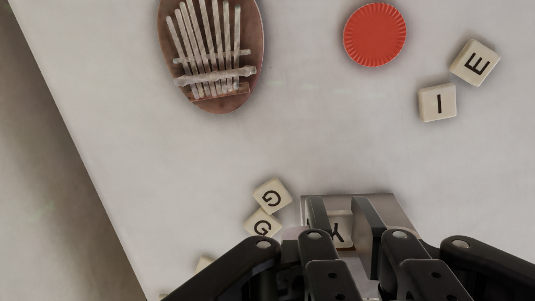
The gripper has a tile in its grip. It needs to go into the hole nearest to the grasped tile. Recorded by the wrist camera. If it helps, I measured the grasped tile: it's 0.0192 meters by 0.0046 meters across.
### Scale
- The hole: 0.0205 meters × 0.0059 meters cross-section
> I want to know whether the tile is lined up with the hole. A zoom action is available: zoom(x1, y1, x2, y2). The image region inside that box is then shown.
zoom(280, 170, 380, 270)
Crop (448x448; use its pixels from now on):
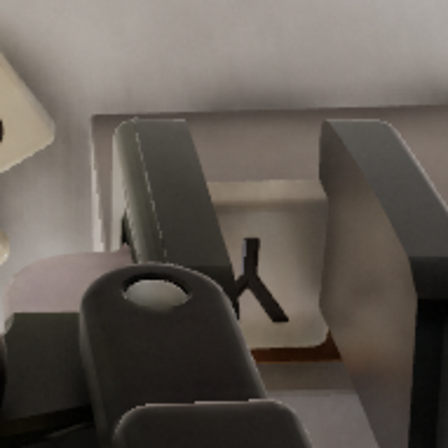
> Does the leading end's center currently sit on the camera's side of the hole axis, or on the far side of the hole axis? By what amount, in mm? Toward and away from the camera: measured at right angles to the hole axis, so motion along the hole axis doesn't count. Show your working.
Leading end at [236, 340], hole at [273, 345]
Gap along the axis ≈ 1.6 mm
Pushed straight in, it lands at [236, 352]
Its miss has a component of 9.9 px towards the camera
Scale that way ≈ 5.45 px/mm
Offset = 9.9 / 5.45 = 1.8 mm
Answer: 1.8 mm to the camera's side
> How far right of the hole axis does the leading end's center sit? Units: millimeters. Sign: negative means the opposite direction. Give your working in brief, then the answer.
Leading end at [236, 340], hole at [273, 345]
Gap along the axis ≈ 1.6 mm
Pushed straight in, it lands at [236, 352]
Its miss has a component of 37.3 px left
Scale that way ≈ 9.23 px/mm
Offset = 37.3 / 9.23 = 4.0 mm
Answer: -4.0
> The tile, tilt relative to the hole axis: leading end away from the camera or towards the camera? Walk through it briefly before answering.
Leading end at [236, 340]
10 mm back along its center line: [242, 264]
If it were straight, that would be at [237, 262]
The difference has a component of 1.4 px towards the camera
At about 5.15 px/mm, that's 1.4 / 5.15 = 0.3 mm
Its back end leans asin(0.3 / 10) = 2° that way, so its leading end points away from the camera
Answer: Away
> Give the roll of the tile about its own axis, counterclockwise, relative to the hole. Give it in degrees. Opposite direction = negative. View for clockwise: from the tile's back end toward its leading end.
5
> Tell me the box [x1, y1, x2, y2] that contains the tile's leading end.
[146, 323, 328, 356]
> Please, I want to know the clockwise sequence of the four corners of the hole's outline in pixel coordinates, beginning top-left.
[178, 331], [362, 327], [373, 359], [183, 363]
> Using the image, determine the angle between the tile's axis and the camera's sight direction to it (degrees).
53
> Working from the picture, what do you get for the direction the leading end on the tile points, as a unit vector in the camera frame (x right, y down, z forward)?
[0.01, 0.92, 0.39]
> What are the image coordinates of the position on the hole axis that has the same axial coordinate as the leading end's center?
[274, 332]
